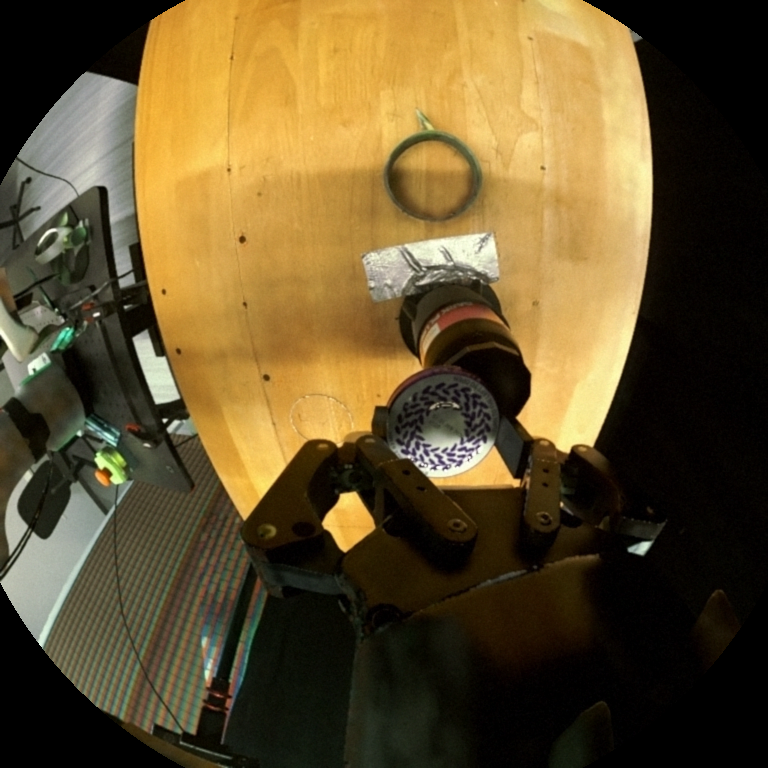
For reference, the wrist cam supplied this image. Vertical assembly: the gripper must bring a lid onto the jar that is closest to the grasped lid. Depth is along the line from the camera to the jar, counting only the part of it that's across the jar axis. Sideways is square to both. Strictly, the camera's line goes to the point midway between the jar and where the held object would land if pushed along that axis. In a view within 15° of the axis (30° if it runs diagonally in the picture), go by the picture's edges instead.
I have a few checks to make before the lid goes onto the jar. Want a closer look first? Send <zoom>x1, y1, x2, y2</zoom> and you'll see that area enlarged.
<zoom>260, 220, 620, 580</zoom>
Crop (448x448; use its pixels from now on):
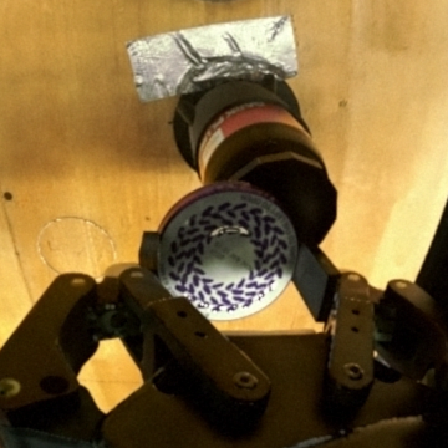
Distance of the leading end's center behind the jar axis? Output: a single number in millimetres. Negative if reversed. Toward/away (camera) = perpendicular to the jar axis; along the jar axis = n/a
0.8
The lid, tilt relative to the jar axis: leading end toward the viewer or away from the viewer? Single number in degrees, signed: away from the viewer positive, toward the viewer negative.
11
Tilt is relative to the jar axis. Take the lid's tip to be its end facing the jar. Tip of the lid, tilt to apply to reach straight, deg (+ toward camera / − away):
11°
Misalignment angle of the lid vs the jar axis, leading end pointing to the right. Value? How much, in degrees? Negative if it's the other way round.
-7
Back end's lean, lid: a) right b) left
a
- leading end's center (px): (226, 252)
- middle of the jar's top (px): (281, 215)
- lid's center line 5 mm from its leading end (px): (227, 256)
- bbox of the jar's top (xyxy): [219, 157, 338, 264]
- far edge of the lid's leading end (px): (245, 308)
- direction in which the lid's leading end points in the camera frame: [0.02, -0.30, 0.95]
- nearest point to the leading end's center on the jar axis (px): (288, 232)
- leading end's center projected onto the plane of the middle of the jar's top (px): (223, 234)
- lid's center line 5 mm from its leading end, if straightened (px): (227, 259)
